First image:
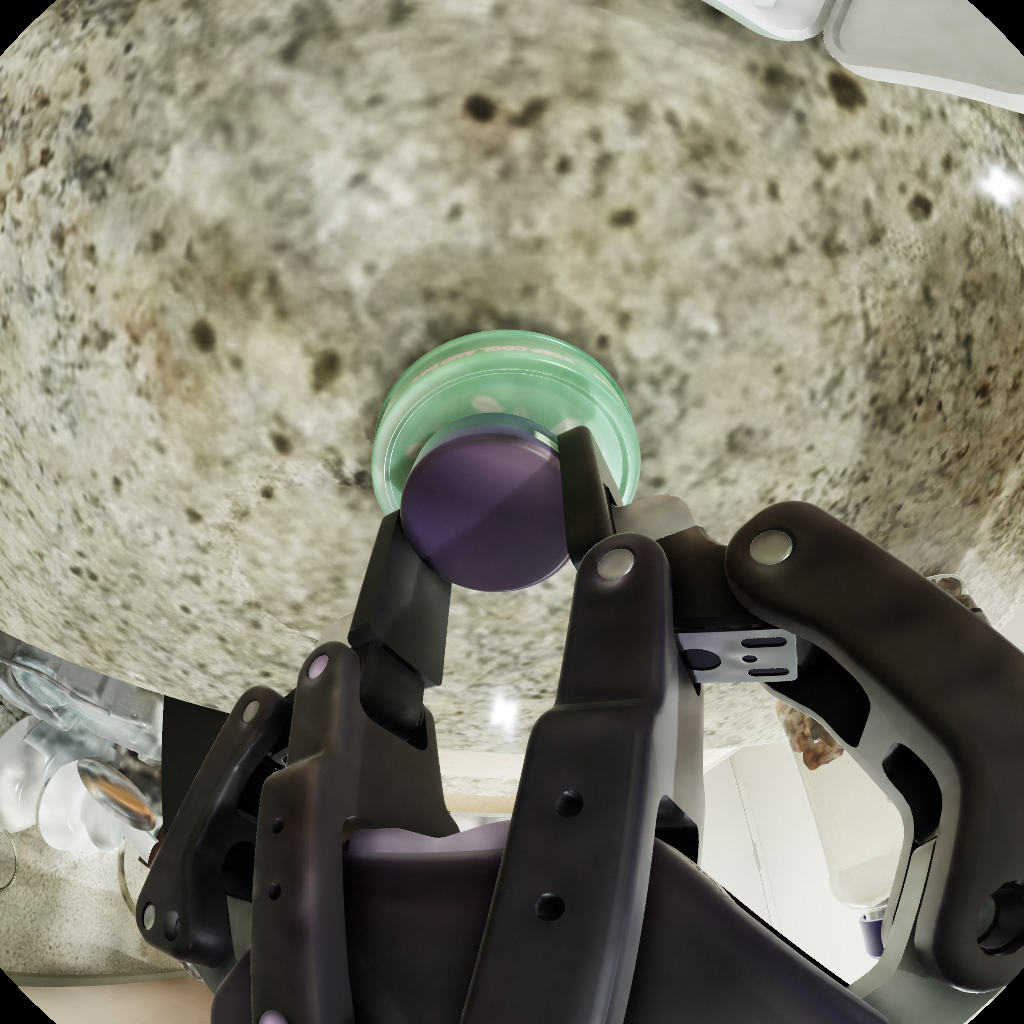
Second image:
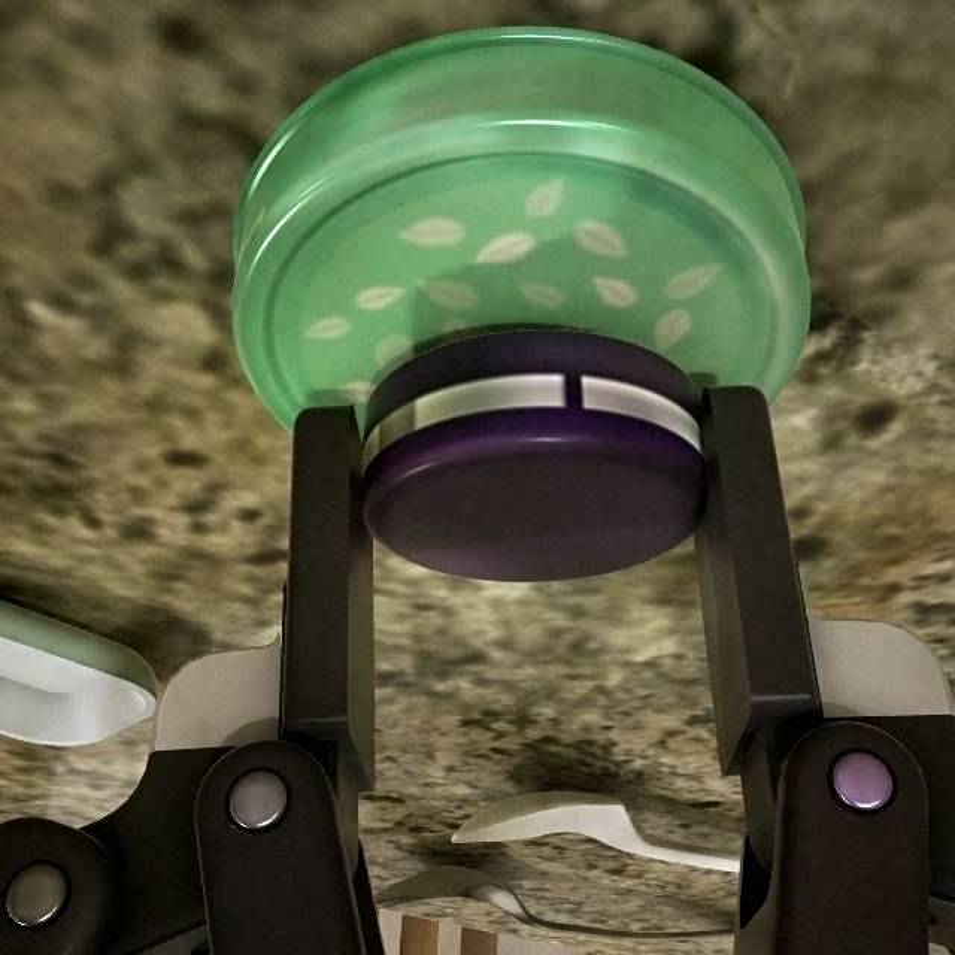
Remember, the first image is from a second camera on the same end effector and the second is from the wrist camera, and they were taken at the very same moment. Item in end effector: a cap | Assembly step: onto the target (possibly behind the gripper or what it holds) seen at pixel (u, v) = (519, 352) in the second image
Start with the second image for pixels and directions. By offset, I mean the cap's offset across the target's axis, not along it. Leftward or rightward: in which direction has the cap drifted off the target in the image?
Rightward
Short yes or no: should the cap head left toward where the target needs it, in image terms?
Yes
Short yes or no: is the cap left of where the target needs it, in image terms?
No
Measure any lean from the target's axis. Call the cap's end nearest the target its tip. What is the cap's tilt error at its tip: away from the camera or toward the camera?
The tip is off by 9° toward the camera.
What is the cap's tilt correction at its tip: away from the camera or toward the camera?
The tip needs 9° away from the camera.
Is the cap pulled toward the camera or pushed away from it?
pushed
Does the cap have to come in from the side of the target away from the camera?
Yes
